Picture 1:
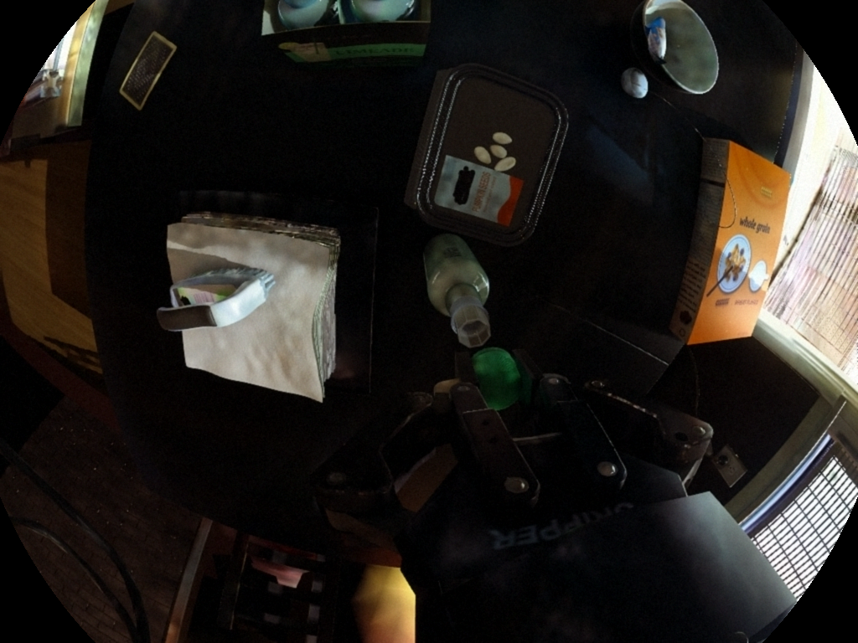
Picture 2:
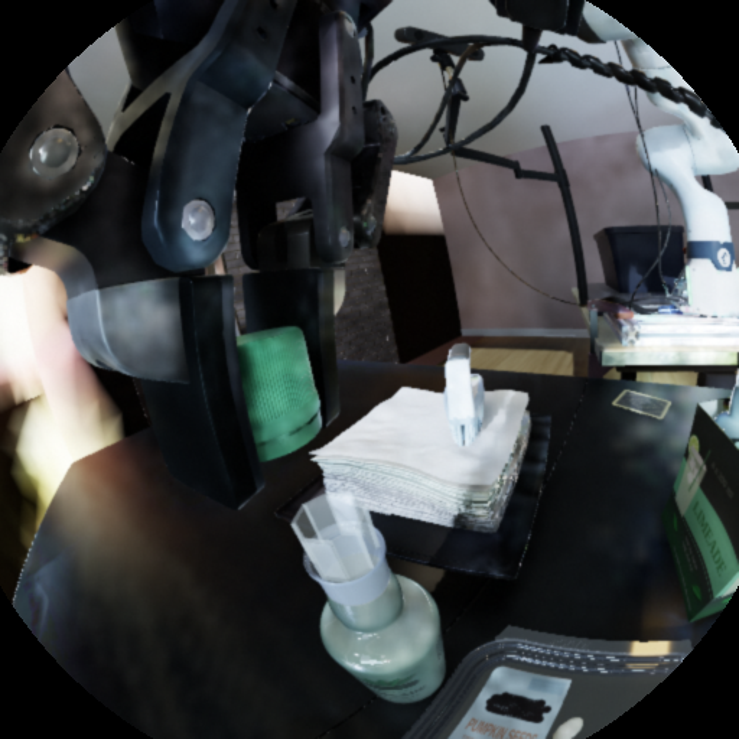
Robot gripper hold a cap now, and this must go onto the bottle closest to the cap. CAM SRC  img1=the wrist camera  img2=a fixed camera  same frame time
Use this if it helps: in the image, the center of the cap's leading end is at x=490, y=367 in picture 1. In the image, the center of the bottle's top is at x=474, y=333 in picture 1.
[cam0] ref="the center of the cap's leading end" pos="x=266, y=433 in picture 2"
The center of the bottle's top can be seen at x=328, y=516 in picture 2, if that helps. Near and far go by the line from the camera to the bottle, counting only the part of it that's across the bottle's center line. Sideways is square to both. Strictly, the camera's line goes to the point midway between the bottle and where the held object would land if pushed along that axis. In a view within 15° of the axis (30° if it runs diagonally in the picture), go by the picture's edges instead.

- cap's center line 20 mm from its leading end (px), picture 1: x=497, y=390
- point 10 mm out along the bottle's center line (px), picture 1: x=477, y=342
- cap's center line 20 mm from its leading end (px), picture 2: x=242, y=344
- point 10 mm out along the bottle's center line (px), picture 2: x=316, y=487
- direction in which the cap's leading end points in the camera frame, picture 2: [0.16, 0.95, 0.26]
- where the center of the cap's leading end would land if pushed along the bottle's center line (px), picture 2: x=305, y=523
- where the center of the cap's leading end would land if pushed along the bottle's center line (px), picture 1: x=480, y=340

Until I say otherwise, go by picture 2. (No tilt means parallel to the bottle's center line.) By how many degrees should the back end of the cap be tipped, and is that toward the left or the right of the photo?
3.3°, toward the left.

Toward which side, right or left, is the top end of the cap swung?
right

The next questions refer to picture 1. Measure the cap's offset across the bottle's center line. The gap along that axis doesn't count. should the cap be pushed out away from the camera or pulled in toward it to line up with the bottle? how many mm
pulled in toward the camera, 5.9 mm

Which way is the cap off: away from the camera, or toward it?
away
